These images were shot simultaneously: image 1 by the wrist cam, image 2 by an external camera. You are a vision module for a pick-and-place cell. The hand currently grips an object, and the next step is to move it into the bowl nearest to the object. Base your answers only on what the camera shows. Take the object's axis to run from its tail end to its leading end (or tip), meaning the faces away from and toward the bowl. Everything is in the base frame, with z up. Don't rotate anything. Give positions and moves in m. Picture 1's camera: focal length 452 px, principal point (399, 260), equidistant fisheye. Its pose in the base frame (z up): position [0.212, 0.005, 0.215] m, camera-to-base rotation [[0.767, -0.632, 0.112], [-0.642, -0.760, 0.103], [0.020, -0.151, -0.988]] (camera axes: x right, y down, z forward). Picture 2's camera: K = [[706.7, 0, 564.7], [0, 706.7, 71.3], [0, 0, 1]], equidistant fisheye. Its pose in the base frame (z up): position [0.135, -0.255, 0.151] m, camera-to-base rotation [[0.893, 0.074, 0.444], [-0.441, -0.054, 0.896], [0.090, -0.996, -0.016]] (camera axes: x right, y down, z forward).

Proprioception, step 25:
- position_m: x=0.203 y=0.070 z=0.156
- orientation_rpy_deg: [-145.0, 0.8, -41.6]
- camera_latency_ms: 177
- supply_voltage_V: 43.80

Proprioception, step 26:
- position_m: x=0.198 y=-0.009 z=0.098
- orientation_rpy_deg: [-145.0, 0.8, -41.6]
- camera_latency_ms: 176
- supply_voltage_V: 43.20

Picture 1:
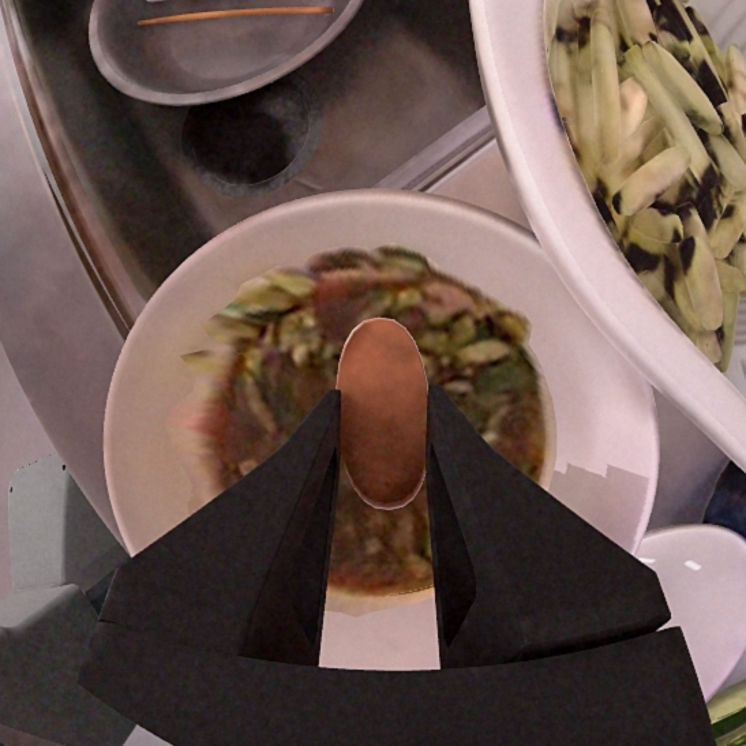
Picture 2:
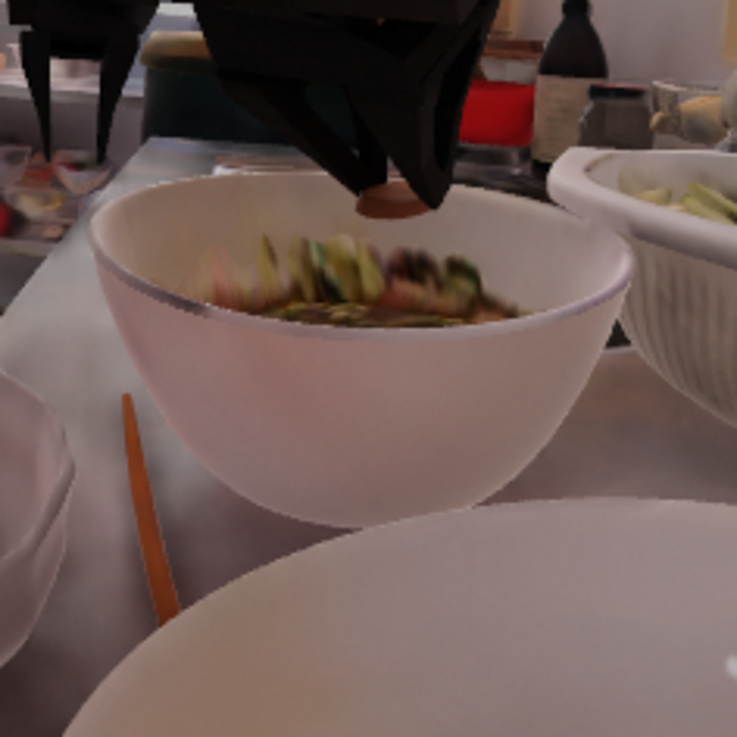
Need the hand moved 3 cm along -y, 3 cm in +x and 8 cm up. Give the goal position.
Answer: x=0.228 y=-0.039 z=0.178

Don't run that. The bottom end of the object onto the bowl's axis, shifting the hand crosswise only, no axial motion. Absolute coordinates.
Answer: x=0.180 y=-0.027 z=0.098
